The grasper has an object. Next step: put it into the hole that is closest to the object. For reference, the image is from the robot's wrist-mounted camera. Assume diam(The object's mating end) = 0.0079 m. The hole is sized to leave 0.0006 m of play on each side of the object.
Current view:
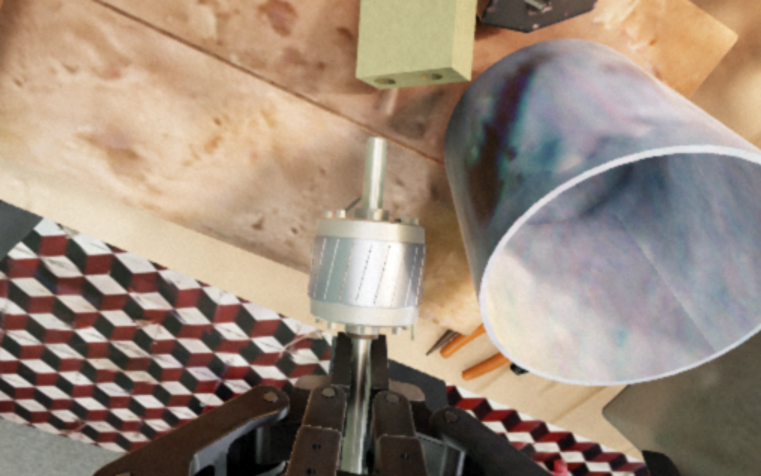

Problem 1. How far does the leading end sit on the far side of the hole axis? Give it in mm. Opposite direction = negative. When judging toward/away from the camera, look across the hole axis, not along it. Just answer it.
-1.3
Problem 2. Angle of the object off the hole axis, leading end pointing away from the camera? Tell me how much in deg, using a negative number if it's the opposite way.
4
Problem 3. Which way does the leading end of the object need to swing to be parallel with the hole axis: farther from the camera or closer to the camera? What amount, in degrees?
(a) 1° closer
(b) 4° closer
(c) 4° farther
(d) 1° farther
b
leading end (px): [377, 138]
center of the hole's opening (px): [385, 81]
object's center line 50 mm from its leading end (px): [367, 265]
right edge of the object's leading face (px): [387, 139]
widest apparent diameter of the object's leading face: 20 px
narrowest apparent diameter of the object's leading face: 5 px
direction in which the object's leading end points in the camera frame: [0.08, -1.00, 0.01]
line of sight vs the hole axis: 75°
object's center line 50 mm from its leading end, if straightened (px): [368, 264]
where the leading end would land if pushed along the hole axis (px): [381, 80]
